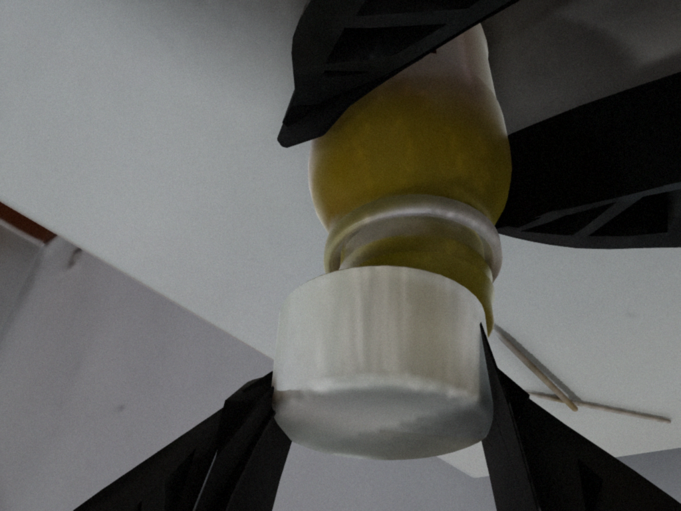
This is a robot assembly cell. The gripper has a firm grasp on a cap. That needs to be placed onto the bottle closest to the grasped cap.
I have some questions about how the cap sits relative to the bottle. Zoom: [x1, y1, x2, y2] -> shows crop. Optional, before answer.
[140, 111, 540, 511]
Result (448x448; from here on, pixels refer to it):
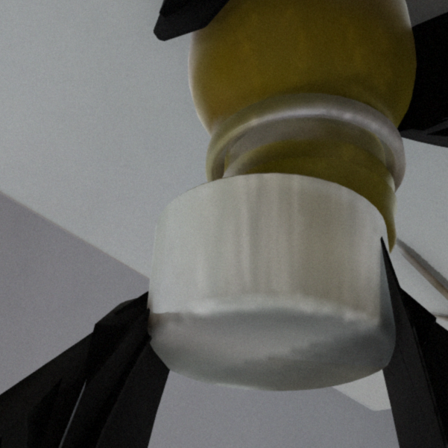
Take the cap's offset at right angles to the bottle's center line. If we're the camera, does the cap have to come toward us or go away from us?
away from us
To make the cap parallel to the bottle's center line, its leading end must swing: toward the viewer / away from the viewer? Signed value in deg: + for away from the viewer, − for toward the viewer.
1
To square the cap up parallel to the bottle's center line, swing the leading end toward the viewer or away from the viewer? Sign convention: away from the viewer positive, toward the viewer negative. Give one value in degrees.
1
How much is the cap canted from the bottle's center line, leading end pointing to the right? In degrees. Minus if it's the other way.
0
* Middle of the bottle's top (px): [311, 251]
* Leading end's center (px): [269, 237]
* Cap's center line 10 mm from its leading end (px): [269, 305]
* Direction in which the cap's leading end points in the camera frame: [0.04, -0.80, 0.59]
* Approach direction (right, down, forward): [0.05, -0.79, 0.61]
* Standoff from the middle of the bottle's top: 0.0020 m
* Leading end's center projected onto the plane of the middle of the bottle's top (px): [269, 225]
